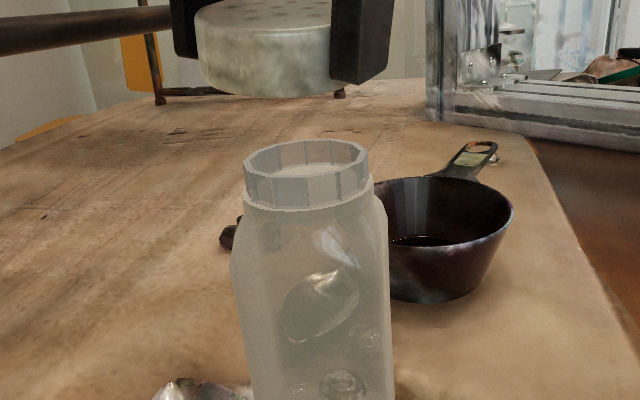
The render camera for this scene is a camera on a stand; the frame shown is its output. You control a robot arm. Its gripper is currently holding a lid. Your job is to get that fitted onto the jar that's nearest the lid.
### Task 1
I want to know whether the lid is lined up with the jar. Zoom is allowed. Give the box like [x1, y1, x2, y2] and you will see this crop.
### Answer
[160, 0, 420, 260]
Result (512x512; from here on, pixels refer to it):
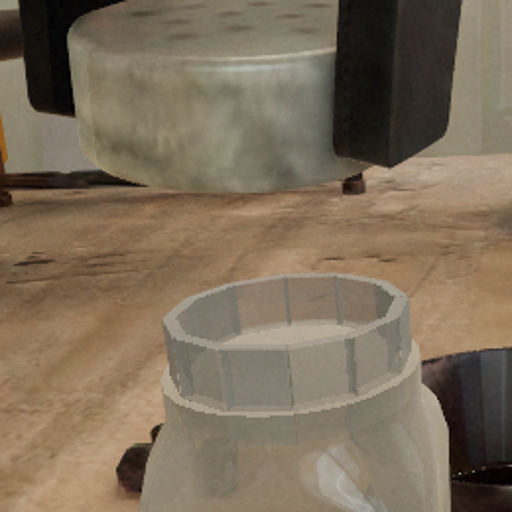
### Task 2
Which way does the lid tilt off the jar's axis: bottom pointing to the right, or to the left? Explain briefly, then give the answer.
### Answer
Bottom at [238, 142]
10 mm back along its center line: [236, 64]
If it were straight, that would be at [229, 63]
The difference has a component of 6.3 px to the right
At about 7.86 px/mm, that's 6.3 / 7.86 = 0.8 mm
Its top leans asin(0.8 / 10) = 5° that way, so its bottom points to the left
=> left
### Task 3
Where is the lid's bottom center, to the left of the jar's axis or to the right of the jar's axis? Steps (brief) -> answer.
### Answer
Bottom at [238, 142], jar at [285, 306]
Gap along the axis ≈ 24.0 mm
Pushed straight on, it lands at [258, 314]
Its miss has a component of 27.6 px to the left
Scale that way ≈ 7.02 px/mm
Offset = 27.6 / 7.02 = 3.9 mm
=> left
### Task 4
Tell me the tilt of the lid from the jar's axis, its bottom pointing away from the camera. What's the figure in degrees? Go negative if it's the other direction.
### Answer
10
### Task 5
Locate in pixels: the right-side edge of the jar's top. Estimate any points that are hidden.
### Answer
[407, 294]
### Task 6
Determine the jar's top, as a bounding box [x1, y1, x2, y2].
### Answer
[163, 272, 408, 350]
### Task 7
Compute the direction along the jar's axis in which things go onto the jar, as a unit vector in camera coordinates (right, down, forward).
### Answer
[0.08, 0.92, 0.39]
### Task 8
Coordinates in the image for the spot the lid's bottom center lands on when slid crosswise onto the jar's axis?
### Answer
[267, 136]
